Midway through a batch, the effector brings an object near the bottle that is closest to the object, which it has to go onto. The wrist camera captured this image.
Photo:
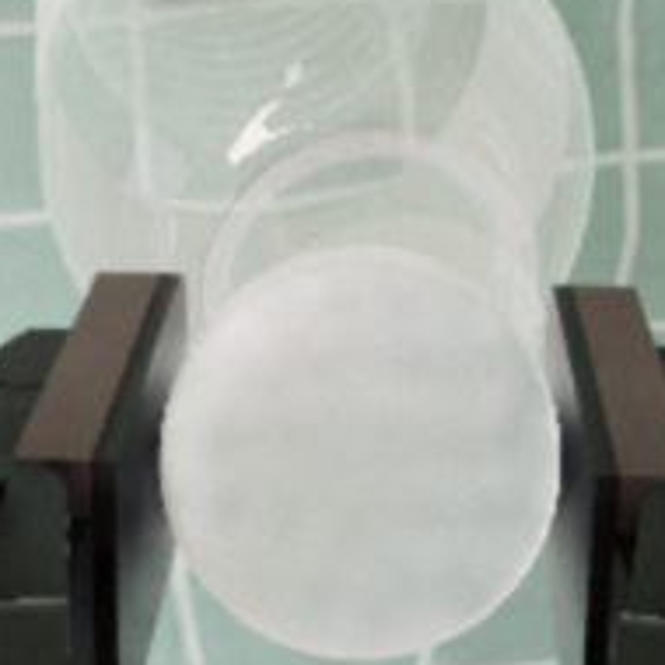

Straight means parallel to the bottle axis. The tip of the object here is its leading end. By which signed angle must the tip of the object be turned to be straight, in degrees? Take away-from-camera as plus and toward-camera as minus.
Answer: -20°

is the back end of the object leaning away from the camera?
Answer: no

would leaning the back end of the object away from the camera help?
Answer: yes

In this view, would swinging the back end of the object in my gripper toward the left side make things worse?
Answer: Yes

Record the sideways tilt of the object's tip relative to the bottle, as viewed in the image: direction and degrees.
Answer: Right, 3°

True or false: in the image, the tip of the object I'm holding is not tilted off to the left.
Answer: True

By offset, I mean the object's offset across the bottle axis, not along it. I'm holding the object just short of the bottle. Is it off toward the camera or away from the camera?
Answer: It's off away from the camera.

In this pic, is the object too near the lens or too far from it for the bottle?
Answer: Too far

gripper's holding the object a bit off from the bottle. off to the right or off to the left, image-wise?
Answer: to the left

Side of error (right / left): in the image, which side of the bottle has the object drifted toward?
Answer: Left

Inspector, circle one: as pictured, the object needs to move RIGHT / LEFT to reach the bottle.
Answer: Right
